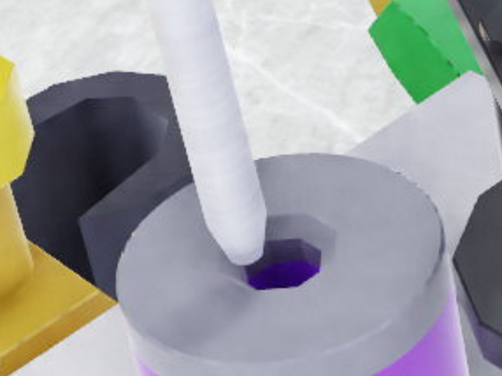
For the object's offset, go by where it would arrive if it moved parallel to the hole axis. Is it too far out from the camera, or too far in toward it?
Too far in toward the camera, 3.0 mm.

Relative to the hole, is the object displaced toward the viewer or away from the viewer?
Toward the viewer

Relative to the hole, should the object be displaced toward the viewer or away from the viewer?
Away from the viewer

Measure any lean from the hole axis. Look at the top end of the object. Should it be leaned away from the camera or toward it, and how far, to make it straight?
Toward the camera, 4 degrees

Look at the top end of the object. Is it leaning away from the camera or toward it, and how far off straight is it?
Away from the camera, 4 degrees

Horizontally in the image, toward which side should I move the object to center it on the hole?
The right.
